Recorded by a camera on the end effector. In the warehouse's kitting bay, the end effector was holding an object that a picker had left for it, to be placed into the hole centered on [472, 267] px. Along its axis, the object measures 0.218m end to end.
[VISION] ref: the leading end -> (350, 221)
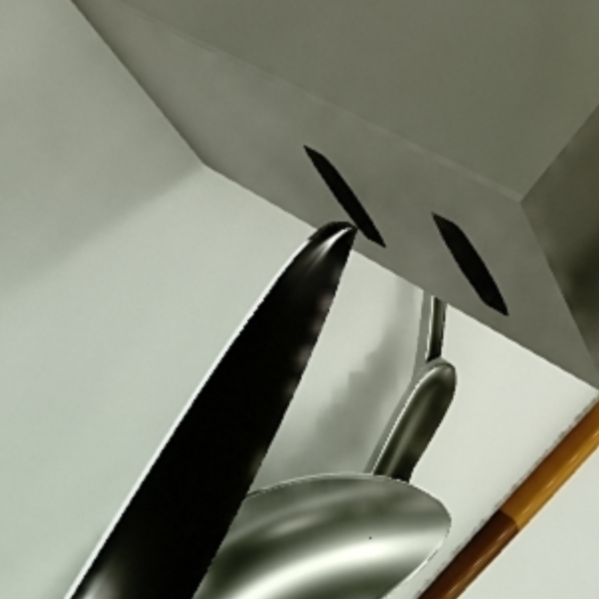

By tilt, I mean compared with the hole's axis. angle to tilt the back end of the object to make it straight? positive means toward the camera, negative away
-6°
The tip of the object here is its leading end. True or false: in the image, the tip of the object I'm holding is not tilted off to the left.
False
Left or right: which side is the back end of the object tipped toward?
Right
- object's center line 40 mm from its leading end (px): (172, 529)
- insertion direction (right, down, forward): [0.60, -0.75, 0.27]
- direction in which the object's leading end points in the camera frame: [0.43, -0.83, 0.35]
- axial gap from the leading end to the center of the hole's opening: 6 mm
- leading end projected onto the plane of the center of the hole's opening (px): (380, 186)
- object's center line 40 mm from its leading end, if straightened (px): (117, 493)
